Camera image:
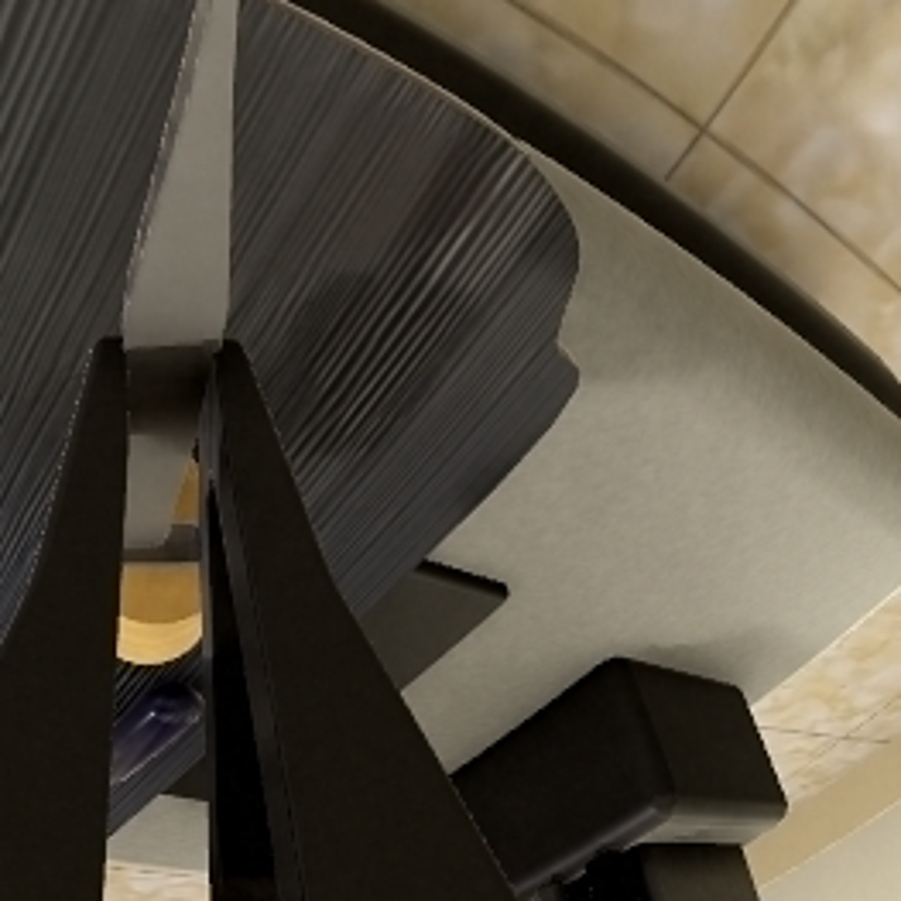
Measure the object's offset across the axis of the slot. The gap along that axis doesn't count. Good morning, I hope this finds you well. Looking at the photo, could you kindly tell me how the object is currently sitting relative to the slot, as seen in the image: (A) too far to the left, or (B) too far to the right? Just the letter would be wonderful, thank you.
A

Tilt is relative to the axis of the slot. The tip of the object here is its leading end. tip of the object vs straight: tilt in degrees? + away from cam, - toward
-4°

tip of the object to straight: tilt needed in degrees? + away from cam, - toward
+4°

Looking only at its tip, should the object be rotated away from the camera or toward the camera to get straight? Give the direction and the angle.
Away from the camera, 4°
